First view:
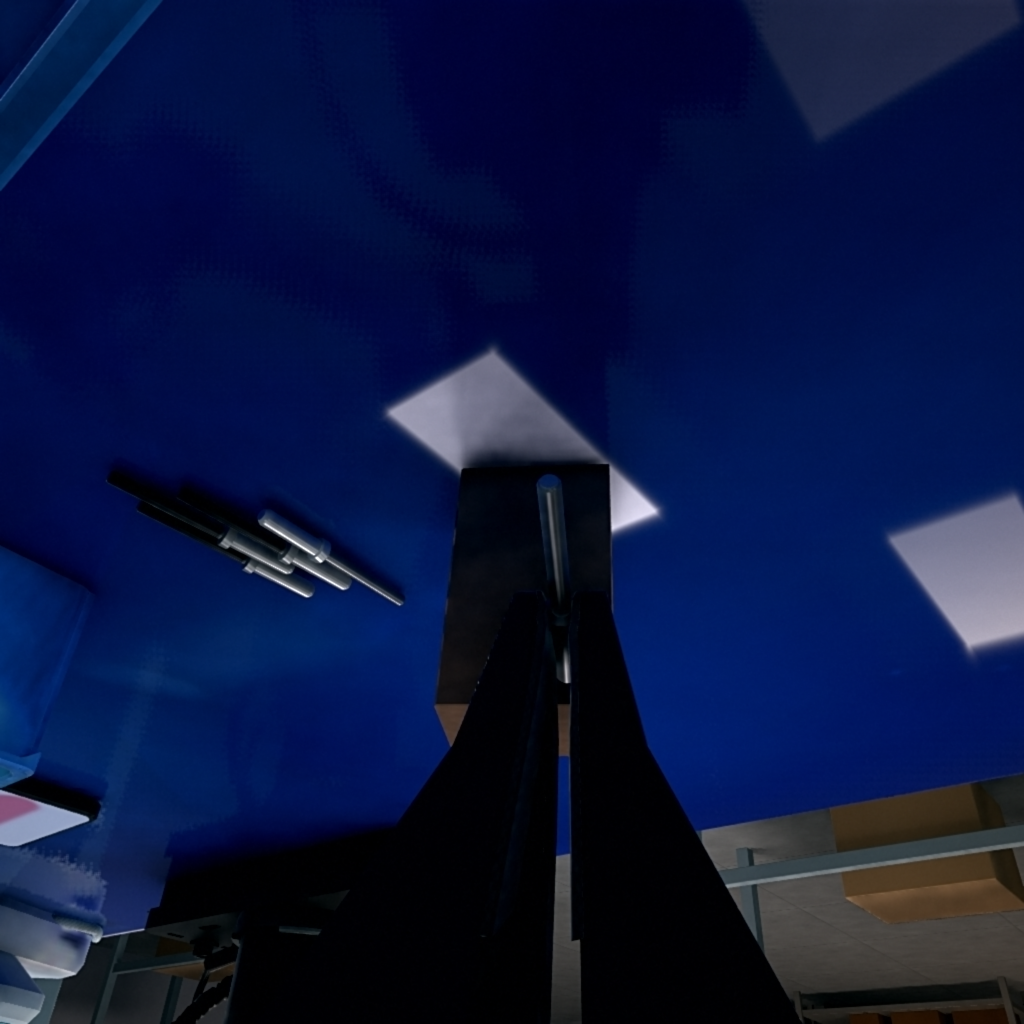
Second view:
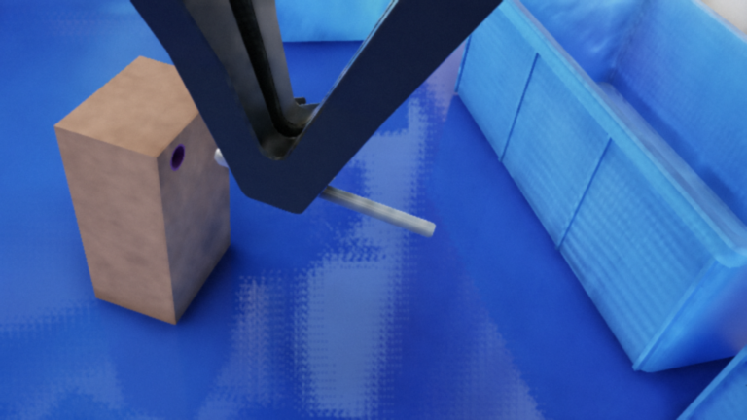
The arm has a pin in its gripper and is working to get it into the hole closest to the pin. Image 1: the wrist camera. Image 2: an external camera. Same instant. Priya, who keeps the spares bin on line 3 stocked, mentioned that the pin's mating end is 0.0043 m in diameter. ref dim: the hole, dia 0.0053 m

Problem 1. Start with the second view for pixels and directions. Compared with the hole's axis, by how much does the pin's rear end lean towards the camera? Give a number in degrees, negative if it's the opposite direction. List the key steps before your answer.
If it were straight, the pin would be seen about 68° from end-on
It's seen about 71° from end-on
Its rear end leans 71 - 68 = 3° farther from the camera, so its leading end points closer to the camera
Answer: -3
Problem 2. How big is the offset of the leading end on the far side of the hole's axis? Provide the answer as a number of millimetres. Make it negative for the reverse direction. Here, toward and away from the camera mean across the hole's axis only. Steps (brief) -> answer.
The second view: leading end at [216, 152], hole at [177, 157]
The first view: leading end at [568, 676], hole at [569, 675]
Let g be the gap along the axis, d the offset away from the second view's camera, and s the offset downward in the second view
s ≈ -3.3 mm
In the second view it looks 7.1 mm out along the axis: 0.91 g + 0.41 d + 0.01 s = 7.1
In the first view it looks -0.1 mm across the axis (right is positive): -0.65 d + 0.76 s = -0.1
Solving: g = 9.5 mm, d = -3.7 mm
Answer: -3.7
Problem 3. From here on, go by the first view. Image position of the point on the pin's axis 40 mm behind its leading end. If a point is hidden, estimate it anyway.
[552, 521]
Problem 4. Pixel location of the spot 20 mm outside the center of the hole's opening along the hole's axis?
[562, 618]
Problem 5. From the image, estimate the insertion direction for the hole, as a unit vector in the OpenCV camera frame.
[0.11, 0.61, 0.78]
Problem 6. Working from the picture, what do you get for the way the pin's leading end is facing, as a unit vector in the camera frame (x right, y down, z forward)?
[0.10, 0.66, 0.75]
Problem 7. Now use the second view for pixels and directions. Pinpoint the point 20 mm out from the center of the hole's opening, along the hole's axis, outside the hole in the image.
[263, 183]
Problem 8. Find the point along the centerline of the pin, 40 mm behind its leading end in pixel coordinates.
[396, 217]
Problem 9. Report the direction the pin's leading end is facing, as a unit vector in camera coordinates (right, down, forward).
[-0.94, -0.34, 0.08]
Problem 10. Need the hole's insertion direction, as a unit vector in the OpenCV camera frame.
[-0.95, -0.29, 0.12]
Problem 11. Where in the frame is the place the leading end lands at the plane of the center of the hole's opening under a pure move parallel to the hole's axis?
[175, 140]
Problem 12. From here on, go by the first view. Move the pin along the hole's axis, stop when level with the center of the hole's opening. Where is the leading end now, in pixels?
[571, 701]
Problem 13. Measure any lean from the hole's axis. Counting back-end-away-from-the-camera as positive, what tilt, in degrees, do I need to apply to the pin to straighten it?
-4 degrees
